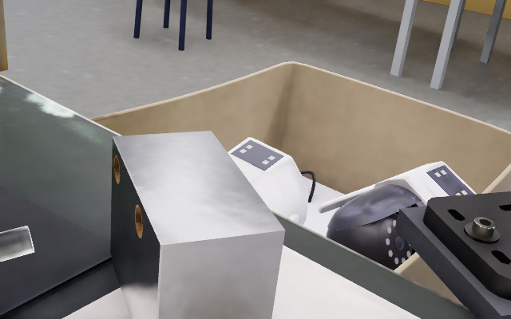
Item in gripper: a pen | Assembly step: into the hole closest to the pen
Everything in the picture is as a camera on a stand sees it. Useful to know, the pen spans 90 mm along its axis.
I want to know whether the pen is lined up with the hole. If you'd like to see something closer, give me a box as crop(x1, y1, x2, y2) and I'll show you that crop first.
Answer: crop(0, 119, 200, 319)
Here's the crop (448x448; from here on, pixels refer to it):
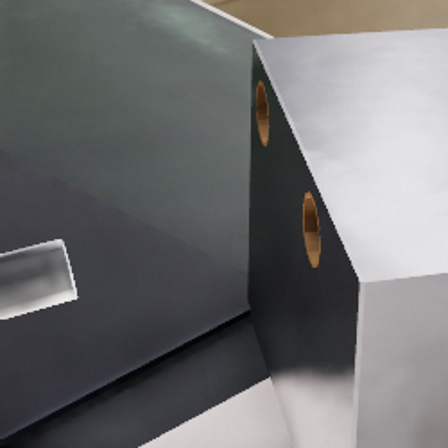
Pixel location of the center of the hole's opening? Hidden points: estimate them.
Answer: (311, 229)
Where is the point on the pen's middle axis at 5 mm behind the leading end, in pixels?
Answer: (34, 277)
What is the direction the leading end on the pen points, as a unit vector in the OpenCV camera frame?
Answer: [0.93, -0.24, 0.29]
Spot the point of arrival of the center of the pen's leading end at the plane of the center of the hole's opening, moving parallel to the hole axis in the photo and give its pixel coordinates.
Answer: (304, 243)
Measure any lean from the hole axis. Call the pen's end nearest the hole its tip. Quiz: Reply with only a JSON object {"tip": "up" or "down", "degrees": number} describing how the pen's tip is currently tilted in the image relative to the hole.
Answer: {"tip": "up", "degrees": 10}
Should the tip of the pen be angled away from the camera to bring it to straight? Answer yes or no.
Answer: yes
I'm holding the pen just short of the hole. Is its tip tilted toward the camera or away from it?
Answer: Toward the camera.
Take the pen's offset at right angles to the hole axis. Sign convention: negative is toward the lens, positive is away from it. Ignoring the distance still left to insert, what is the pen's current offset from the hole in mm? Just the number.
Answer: 6.2
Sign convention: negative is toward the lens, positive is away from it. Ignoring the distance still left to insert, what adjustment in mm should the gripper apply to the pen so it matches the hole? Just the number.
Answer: -6.2
